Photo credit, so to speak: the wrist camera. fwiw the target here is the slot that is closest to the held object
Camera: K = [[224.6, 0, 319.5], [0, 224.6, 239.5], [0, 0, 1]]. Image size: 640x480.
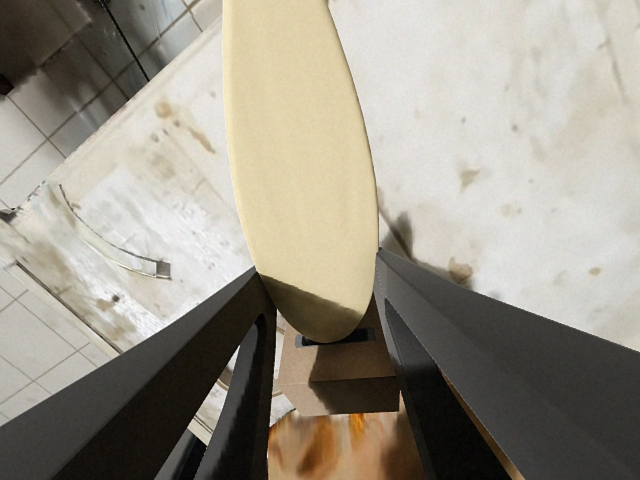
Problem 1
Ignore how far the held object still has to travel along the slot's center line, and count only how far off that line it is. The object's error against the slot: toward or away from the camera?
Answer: Toward
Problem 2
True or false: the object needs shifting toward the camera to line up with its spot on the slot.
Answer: False
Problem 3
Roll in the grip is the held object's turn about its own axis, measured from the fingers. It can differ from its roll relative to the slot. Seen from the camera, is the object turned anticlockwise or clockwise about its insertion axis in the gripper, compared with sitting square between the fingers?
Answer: Anticlockwise
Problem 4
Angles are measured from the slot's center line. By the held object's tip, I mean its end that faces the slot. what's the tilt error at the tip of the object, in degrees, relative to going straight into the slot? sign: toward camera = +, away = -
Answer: -7°
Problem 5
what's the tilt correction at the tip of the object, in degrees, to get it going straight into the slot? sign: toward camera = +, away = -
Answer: +7°
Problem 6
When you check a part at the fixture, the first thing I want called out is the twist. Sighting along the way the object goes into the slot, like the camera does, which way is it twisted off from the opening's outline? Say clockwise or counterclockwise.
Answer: counterclockwise
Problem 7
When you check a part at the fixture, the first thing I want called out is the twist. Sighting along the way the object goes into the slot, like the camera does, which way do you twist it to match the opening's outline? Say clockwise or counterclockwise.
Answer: clockwise
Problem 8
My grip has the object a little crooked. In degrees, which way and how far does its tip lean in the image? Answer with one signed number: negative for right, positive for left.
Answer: 4°
